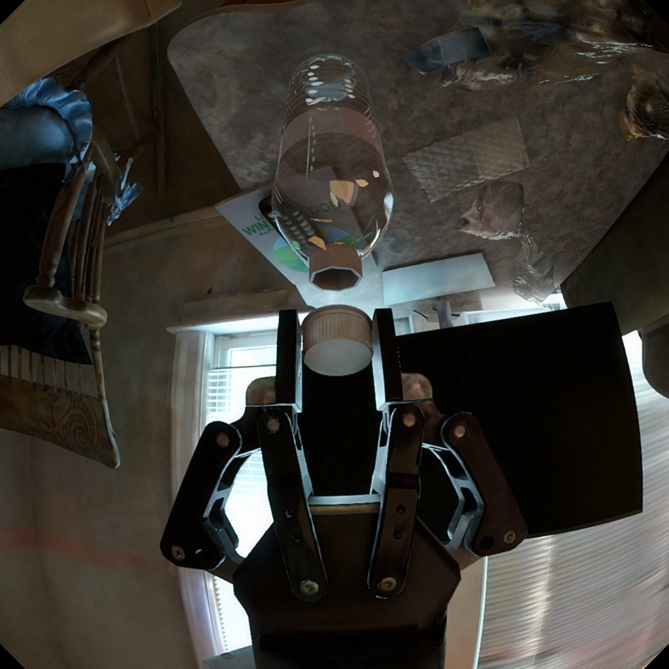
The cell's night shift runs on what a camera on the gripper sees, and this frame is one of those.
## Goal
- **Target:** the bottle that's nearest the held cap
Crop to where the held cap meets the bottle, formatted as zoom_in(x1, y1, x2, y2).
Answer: zoom_in(240, 260, 400, 420)
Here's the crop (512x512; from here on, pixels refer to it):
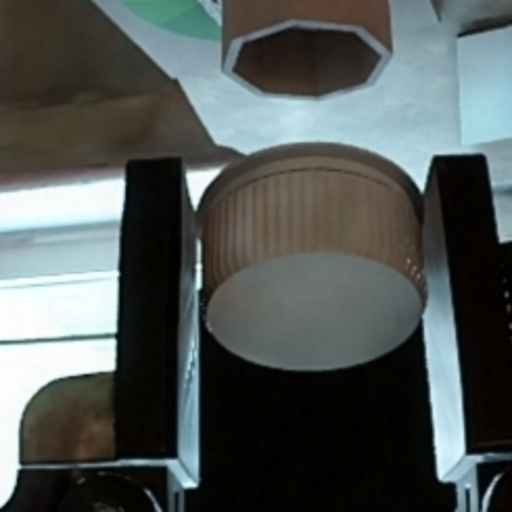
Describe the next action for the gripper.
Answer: Swing the held cap's rear end 19° to the far side, pivoting on its leading end. Shift the held cap 0.6 mm to the near side. Then push it straight on.
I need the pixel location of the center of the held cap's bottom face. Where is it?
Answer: (310, 218)
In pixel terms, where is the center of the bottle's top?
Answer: (306, 63)
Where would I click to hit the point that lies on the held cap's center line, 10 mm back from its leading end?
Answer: (312, 279)
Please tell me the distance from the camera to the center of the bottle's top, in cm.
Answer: 14.2 cm
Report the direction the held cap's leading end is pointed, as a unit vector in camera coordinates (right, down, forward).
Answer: [-0.03, -0.79, 0.61]
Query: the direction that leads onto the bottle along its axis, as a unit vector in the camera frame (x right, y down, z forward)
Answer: [-0.03, -0.95, 0.32]
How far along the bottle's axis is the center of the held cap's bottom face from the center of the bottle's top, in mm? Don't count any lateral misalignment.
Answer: 22.9 mm
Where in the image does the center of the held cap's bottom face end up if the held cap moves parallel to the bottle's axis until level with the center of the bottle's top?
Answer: (305, 65)
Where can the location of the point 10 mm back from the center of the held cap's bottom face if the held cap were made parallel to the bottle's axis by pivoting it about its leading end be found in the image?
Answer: (312, 290)
